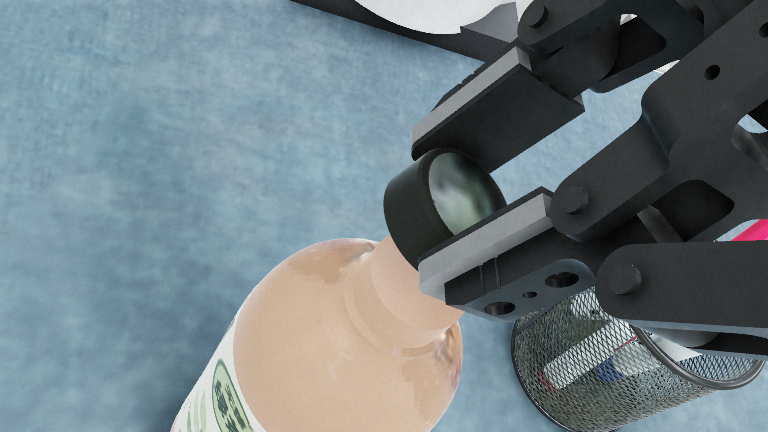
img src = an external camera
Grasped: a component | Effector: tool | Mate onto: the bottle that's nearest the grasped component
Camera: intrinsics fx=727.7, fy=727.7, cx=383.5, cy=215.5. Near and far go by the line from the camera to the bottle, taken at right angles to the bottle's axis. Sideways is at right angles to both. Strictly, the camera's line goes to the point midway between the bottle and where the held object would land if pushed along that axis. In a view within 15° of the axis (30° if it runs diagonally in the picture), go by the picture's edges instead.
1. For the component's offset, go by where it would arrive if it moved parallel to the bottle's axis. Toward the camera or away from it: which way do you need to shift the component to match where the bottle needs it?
Toward

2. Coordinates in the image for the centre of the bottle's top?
(421, 278)

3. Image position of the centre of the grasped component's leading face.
(428, 228)

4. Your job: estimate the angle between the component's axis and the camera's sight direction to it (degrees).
51

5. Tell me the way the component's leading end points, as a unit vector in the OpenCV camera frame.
[-0.62, 0.42, 0.66]

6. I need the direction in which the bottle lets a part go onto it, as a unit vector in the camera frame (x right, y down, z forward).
[-0.39, 0.49, 0.78]

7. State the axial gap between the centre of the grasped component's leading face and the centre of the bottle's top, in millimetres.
4.6

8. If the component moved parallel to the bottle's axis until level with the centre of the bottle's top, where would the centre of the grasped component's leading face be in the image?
(420, 237)
